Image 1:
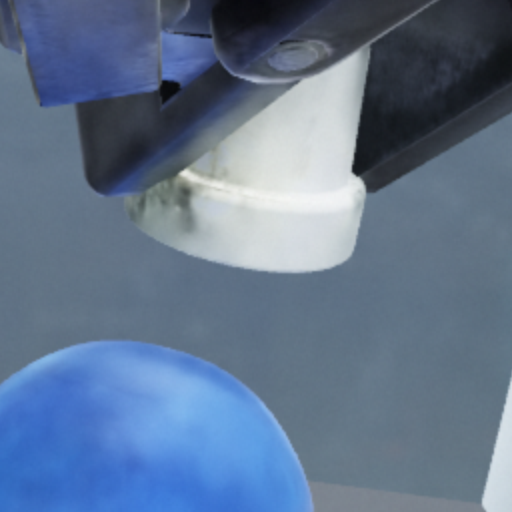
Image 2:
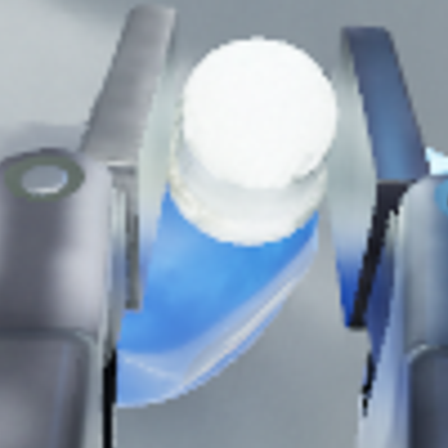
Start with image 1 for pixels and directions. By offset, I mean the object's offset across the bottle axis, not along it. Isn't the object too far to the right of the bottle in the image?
Yes
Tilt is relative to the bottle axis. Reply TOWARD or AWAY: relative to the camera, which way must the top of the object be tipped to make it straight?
AWAY
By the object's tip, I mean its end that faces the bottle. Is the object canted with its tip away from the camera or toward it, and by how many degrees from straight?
Tip away from the camera, 5°
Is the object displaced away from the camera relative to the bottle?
Yes
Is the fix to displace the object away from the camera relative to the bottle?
No
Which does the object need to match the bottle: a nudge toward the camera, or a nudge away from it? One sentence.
It needs a nudge toward the camera.
